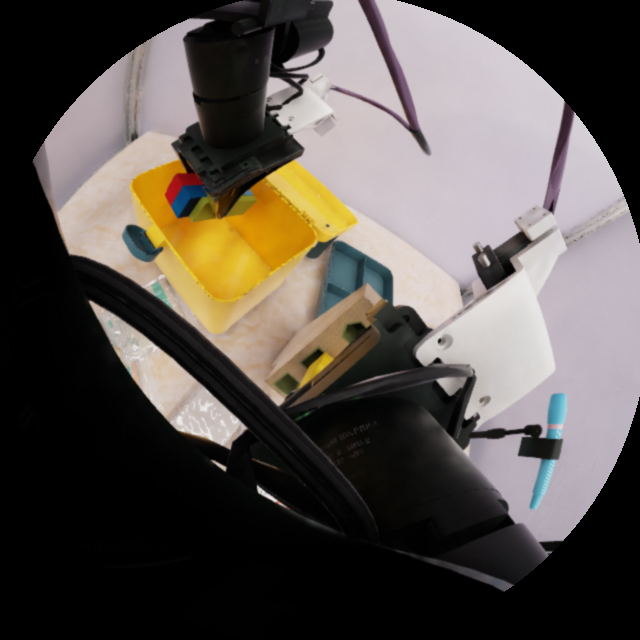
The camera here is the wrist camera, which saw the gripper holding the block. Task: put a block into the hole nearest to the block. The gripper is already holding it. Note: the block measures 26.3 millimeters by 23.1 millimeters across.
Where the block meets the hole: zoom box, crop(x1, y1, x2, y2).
crop(270, 310, 370, 410)
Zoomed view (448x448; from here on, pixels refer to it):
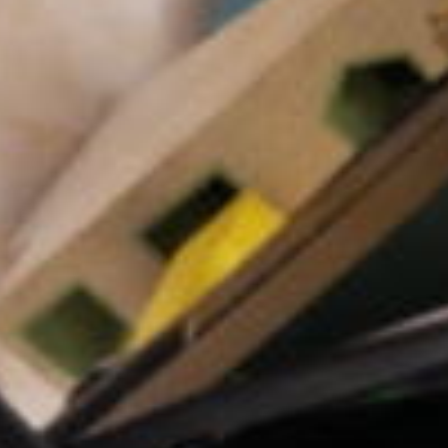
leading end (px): [250, 254]
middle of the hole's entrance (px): [217, 241]
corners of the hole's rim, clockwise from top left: [139, 235], [218, 172], [298, 246], [216, 304]
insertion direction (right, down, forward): [0.26, -0.42, 0.87]
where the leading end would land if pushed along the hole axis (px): [251, 252]

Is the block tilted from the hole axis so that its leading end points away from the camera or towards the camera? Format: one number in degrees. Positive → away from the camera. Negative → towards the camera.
1
